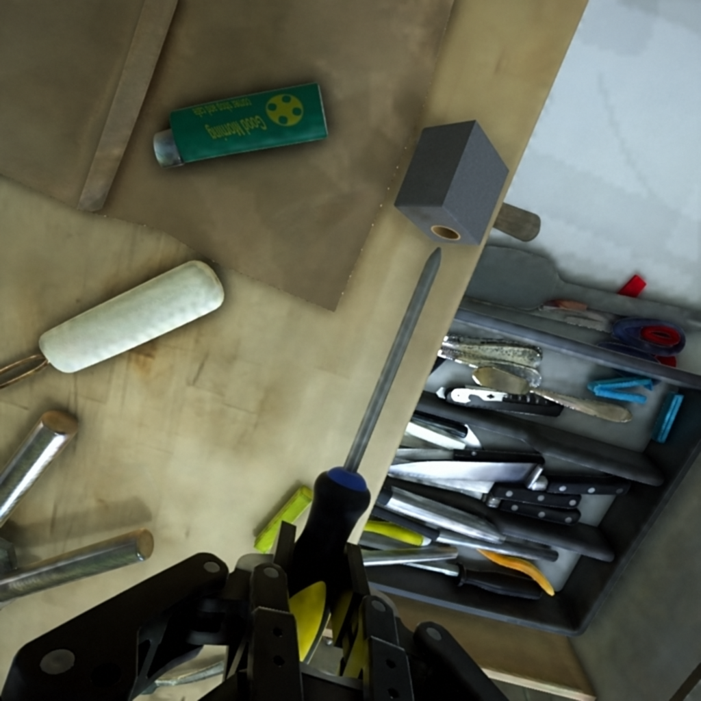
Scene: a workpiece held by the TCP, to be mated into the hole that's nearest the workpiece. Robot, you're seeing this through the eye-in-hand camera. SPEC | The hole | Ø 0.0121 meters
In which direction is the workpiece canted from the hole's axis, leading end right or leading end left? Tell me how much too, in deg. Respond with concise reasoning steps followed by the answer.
Leading end at [439, 247]
50 mm back along its center line: [395, 356]
If it were straight, that would be at [396, 357]
The difference has a component of 0.7 px left
At about 2.37 px/mm, that's 0.7 / 2.37 = 0.3 mm
Its back end leans asin(0.3 / 50) = 0° that way
So: 0 degrees

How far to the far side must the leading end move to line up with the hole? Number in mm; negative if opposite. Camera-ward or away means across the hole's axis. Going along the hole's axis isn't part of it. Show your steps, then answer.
Leading end at [439, 247], hole at [445, 232]
Gap along the axis ≈ 10.0 mm
Pushed straight in, it lands at [448, 225]
Its miss has a component of 7.7 px to the near side
Scale that way ≈ 0.84 px/mm
Offset = 7.7 / 0.84 = 9.2 mm
So: +9.2

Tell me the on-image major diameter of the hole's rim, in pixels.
27

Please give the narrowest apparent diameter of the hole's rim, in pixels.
10

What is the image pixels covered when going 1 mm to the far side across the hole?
0.8

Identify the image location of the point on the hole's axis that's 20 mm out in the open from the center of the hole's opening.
[429, 274]

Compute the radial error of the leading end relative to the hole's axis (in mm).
9.2
